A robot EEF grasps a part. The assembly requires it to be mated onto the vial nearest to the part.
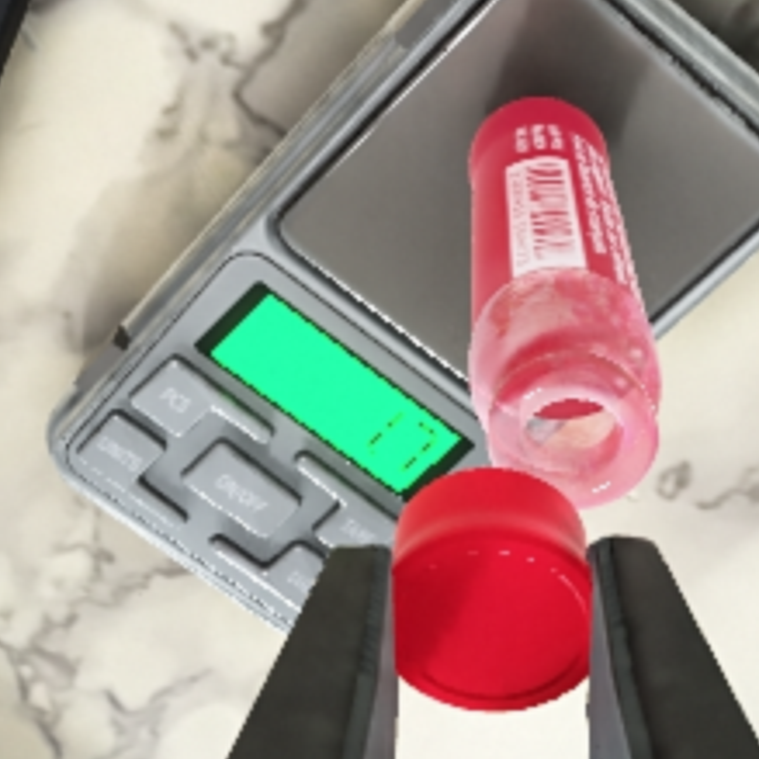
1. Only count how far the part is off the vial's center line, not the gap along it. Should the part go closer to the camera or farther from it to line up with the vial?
Closer
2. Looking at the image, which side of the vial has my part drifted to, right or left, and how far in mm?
Left, 7.8 mm
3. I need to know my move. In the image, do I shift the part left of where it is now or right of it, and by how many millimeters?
Right of it, 7.8 mm
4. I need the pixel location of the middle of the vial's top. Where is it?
(573, 445)
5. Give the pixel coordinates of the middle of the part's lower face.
(490, 542)
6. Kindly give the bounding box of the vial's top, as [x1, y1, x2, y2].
[487, 373, 659, 515]
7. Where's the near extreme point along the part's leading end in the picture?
(483, 464)
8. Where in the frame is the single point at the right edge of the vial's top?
(661, 441)
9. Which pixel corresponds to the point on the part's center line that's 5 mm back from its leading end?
(490, 588)
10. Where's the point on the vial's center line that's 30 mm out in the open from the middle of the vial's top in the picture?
(610, 739)
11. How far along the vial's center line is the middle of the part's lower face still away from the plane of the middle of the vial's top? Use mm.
9.9 mm
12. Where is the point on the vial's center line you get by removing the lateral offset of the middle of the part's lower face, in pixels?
(583, 523)
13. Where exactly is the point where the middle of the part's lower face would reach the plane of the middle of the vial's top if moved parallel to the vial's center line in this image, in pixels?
(488, 463)
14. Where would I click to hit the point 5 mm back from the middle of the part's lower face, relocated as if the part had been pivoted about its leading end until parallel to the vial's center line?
(491, 588)
